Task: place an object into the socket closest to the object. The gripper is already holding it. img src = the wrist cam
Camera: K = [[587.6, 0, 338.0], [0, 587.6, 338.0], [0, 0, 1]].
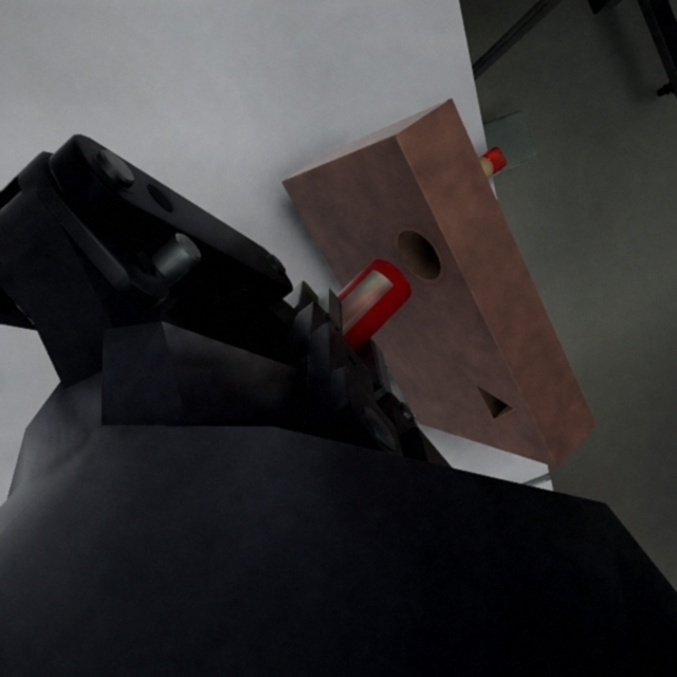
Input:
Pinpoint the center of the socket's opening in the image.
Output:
(418, 255)
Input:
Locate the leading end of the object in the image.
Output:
(391, 279)
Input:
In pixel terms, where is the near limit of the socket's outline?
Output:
(431, 245)
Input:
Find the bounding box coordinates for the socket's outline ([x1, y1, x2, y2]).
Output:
[397, 230, 440, 279]
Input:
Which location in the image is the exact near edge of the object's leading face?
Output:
(401, 271)
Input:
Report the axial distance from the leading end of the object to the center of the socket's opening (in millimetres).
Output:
11.6 mm
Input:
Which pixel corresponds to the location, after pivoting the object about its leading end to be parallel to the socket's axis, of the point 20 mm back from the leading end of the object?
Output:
(344, 315)
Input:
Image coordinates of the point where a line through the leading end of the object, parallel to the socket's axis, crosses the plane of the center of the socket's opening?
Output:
(416, 259)
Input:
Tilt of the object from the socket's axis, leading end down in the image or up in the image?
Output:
Up
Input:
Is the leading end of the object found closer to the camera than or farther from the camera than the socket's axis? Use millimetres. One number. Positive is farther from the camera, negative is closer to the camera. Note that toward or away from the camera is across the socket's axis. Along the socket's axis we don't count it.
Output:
+2.2
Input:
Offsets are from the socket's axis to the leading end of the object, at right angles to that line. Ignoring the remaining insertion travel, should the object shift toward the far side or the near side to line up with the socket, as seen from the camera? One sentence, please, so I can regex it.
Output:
It should shift toward the near side.
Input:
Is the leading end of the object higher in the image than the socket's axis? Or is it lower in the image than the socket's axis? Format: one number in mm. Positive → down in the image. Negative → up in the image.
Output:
+0.5
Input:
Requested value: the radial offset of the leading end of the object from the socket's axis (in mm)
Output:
2.3 mm
